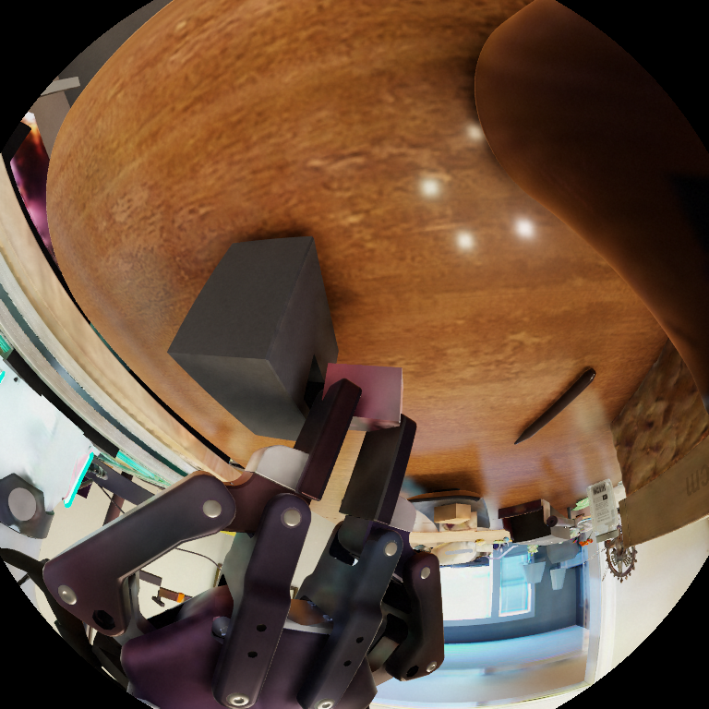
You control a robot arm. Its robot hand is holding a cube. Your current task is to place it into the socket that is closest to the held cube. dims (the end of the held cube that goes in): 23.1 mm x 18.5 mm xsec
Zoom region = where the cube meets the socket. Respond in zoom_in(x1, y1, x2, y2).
zoom_in(260, 320, 440, 500)
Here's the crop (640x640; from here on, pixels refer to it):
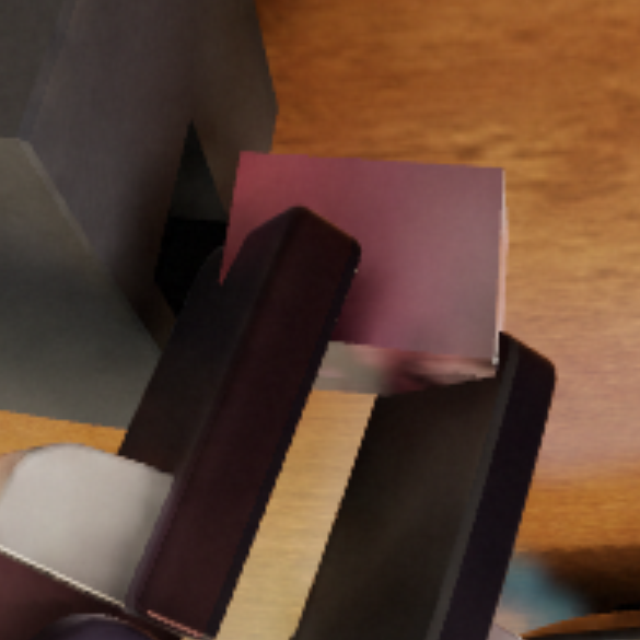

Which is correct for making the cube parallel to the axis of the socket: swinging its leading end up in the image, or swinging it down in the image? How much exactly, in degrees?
0 deg

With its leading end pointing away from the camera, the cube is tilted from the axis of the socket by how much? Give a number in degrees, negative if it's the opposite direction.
+1

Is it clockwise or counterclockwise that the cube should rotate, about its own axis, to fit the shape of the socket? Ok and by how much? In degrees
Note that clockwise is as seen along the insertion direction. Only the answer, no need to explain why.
clockwise, 6 deg

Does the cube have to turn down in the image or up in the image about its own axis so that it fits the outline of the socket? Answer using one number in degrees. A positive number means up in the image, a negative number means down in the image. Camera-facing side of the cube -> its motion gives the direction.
+6

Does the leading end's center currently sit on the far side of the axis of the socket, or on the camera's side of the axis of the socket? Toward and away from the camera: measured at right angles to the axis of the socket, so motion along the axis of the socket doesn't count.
camera's side

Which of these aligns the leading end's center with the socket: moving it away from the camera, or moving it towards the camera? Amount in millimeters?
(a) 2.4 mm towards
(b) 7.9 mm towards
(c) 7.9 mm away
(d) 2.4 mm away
c

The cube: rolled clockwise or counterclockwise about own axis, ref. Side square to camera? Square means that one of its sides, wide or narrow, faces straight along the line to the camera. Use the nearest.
clockwise

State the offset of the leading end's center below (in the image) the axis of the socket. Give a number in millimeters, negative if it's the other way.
+2.8

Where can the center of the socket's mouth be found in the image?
[195, 246]

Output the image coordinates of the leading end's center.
[250, 276]

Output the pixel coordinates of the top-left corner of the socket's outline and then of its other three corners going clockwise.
[190, 116], [228, 221], [201, 362], [153, 278]

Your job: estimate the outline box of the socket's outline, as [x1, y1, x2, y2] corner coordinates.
[153, 116, 228, 362]

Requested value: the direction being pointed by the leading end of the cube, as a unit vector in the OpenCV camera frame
[-0.99, -0.04, 0.16]

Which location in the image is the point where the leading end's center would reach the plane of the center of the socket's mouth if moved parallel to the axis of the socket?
[174, 270]

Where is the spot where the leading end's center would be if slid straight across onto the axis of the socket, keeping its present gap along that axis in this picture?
[266, 252]

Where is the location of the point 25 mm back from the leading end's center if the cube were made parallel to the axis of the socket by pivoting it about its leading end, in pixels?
[489, 293]
